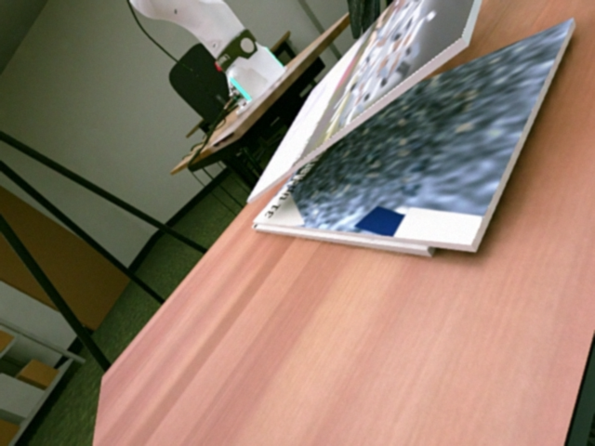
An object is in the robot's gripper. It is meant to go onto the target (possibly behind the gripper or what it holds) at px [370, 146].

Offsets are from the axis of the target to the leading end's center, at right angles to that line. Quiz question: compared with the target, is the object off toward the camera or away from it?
Away from it
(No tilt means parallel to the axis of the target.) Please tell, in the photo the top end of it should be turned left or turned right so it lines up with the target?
right
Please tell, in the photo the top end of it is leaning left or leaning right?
left
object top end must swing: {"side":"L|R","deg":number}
{"side":"R","deg":11}
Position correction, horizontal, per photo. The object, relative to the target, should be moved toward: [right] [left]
Left
